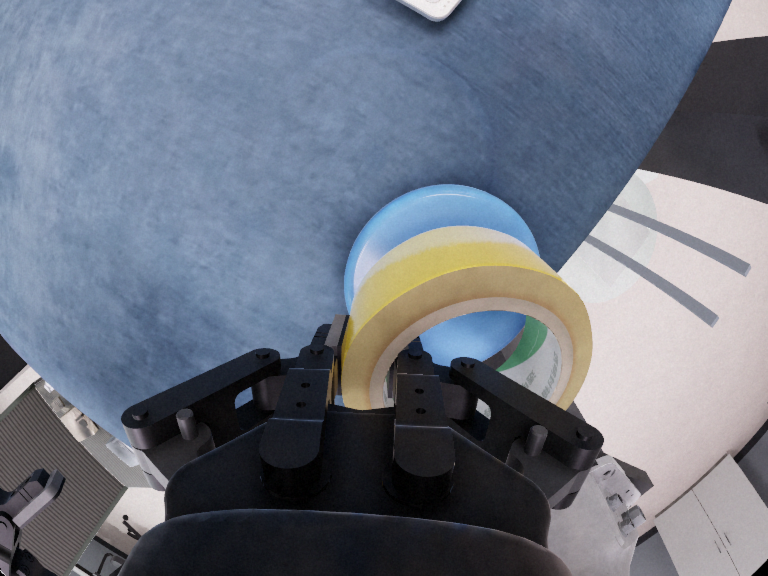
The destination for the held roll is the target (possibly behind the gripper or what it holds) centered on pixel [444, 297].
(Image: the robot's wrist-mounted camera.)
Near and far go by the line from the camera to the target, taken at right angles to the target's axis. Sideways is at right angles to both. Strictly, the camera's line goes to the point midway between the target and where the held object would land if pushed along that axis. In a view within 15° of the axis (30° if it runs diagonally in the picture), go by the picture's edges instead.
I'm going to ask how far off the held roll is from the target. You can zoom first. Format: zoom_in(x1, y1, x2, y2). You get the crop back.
zoom_in(310, 160, 640, 490)
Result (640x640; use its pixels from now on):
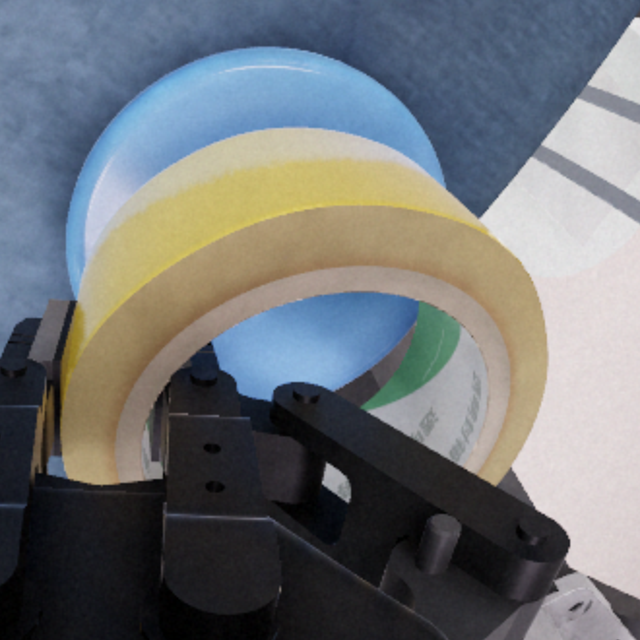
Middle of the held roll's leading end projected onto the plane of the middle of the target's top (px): [278, 311]
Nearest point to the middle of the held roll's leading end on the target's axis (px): [265, 278]
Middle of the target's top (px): [261, 267]
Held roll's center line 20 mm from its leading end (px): [297, 368]
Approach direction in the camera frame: [0.01, -0.40, 0.91]
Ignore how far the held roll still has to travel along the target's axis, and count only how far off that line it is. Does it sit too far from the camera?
Yes.
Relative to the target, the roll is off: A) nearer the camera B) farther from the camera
B
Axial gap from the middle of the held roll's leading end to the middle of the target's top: 6 mm
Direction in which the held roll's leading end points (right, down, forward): [-0.01, -0.45, 0.89]
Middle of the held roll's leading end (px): [282, 323]
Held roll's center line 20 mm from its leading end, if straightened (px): [296, 364]
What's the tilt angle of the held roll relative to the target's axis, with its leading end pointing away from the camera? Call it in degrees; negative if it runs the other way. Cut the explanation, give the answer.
-3
